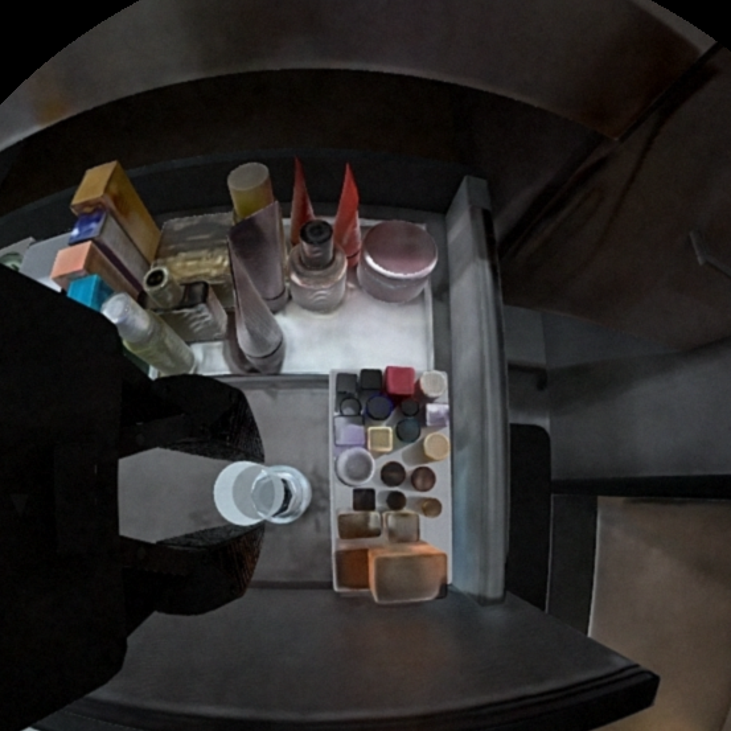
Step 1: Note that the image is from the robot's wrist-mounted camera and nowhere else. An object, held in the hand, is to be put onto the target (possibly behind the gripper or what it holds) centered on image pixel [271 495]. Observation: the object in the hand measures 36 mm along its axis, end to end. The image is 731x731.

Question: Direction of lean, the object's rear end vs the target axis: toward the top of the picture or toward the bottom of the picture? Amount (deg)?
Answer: 0°

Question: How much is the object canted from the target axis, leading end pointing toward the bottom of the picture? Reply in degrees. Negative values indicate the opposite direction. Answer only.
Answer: 0
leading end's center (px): (257, 492)
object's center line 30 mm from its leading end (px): (246, 493)

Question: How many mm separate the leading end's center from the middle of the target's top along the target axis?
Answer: Hard to tell from nearly end-on: about 0 to 22 mm. A side view would help.
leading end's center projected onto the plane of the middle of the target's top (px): (261, 492)
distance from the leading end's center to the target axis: 6.4 mm
